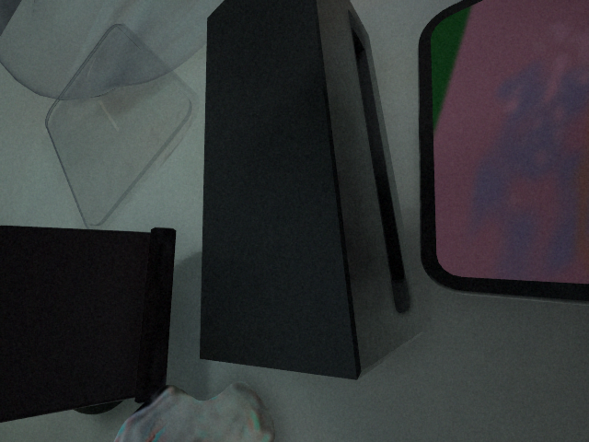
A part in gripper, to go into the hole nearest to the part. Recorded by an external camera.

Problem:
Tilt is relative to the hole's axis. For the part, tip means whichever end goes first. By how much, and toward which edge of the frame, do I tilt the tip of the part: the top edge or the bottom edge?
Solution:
8° toward the bottom edge
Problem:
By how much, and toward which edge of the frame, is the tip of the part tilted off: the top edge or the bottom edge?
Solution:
8° toward the top edge
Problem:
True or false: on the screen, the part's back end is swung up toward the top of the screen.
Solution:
False
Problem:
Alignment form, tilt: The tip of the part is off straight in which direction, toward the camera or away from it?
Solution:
The tip is off straight by 5° away from the camera.
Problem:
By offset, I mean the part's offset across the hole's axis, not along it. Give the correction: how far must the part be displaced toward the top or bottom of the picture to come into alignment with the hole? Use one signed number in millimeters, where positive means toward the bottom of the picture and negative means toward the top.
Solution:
-6 mm
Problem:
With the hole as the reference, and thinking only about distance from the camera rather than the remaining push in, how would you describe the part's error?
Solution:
Further from the camera than the target
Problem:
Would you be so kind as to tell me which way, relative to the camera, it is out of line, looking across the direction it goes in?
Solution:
Away from the camera
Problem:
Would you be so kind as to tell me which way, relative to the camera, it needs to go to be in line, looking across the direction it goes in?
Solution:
Toward the camera
